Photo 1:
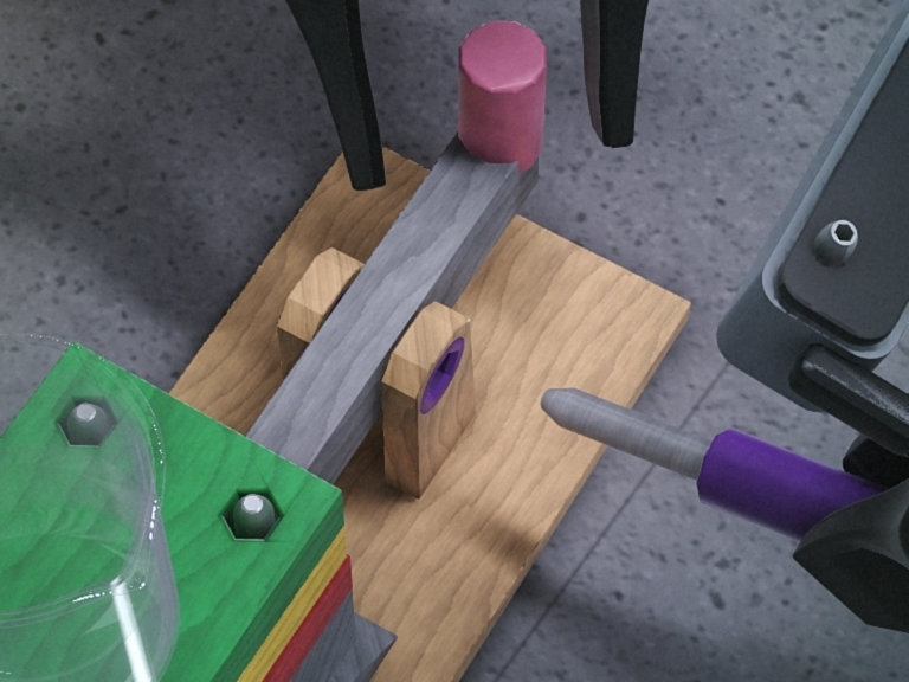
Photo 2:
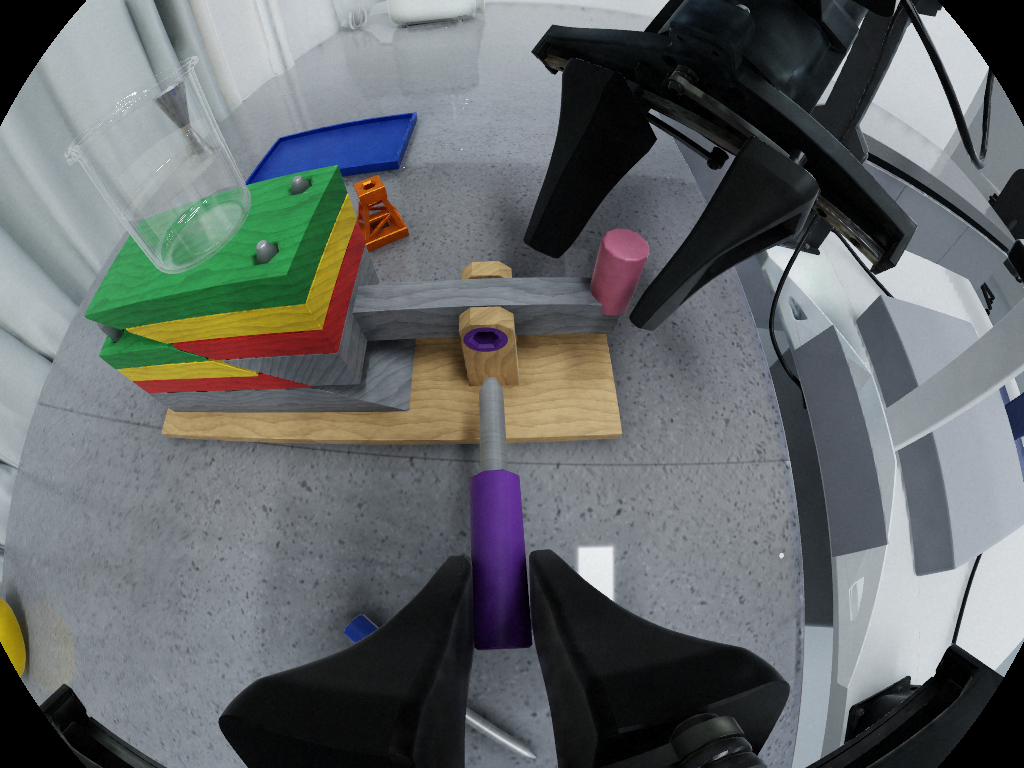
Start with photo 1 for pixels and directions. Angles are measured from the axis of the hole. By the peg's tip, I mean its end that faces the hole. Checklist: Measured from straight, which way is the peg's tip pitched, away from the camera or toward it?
The tip is pitched 9° away from the camera.
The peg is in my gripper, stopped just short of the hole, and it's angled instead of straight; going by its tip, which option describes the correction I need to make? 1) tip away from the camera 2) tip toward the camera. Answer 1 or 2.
2
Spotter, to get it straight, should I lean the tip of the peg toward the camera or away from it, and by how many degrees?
Toward the camera, 9°
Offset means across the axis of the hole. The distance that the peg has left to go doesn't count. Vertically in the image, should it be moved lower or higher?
Lower
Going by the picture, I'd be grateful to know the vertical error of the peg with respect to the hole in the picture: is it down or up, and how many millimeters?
Up, 5 mm
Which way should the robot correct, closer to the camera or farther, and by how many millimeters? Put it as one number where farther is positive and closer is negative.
+6 mm
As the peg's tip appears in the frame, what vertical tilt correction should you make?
Tip tilted up
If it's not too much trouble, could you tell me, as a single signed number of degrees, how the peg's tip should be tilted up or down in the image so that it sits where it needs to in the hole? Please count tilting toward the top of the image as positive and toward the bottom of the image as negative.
+6°
